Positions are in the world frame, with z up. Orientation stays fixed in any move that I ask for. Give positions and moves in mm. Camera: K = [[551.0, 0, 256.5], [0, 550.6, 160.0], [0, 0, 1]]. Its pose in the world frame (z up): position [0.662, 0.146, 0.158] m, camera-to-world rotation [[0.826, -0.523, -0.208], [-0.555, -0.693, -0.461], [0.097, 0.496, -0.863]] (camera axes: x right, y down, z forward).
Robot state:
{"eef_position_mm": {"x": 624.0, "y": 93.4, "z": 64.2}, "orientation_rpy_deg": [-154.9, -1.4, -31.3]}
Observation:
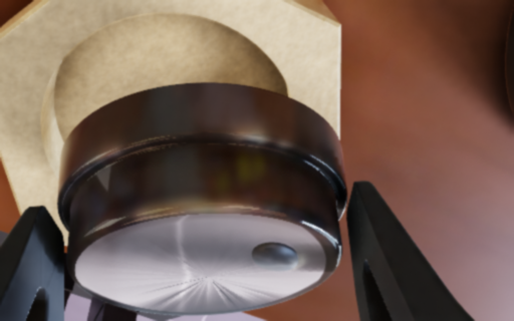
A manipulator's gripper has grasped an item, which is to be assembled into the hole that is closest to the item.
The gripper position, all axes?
{"x": 624.0, "y": 93.4, "z": 64.2}
